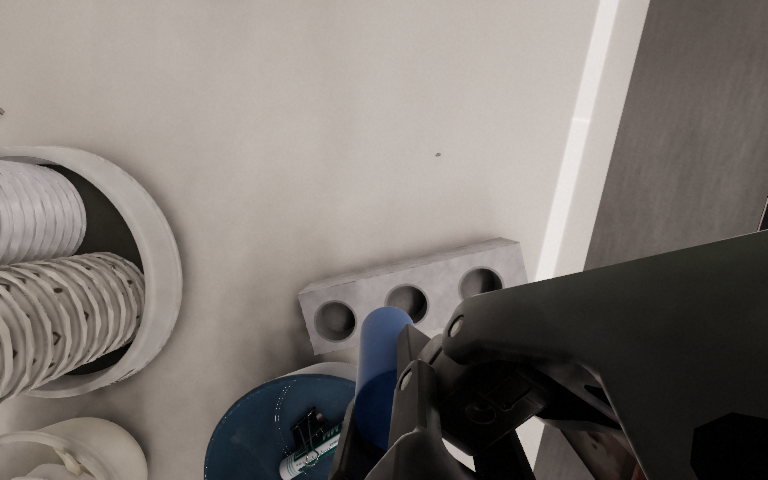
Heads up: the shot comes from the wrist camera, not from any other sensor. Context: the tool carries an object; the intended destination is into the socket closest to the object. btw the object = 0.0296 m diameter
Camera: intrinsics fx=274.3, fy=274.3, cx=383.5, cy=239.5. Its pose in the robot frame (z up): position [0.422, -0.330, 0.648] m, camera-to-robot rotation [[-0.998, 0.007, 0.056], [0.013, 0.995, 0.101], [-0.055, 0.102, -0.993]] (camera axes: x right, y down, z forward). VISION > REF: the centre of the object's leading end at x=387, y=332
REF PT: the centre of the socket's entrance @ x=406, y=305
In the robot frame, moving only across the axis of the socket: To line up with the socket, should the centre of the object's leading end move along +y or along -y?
+y
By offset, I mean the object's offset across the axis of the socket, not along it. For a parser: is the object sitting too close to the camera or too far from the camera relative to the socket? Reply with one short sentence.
It is too close to the camera.
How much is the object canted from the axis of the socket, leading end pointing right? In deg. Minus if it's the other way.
-6
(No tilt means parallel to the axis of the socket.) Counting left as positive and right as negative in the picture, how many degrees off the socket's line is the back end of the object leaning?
-6°
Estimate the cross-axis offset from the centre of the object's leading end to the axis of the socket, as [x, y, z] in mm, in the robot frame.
[-12.1, 7.8, 0.0]
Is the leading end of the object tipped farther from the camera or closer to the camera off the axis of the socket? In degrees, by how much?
0°
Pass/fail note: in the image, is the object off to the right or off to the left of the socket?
Off to the left
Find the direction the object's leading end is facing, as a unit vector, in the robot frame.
[0.10, 0.00, -0.99]
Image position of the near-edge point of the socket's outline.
x=406, y=285
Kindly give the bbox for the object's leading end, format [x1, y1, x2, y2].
[360, 305, 414, 358]
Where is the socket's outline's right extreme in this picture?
x=427, y=305
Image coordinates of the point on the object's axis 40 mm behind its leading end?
x=393, y=375
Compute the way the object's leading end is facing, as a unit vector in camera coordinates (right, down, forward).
[-0.05, -0.10, 0.99]
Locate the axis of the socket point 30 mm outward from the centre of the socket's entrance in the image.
x=408, y=320
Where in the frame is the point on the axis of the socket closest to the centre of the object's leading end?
x=410, y=346
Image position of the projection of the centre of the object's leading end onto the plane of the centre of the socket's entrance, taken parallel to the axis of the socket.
x=391, y=295
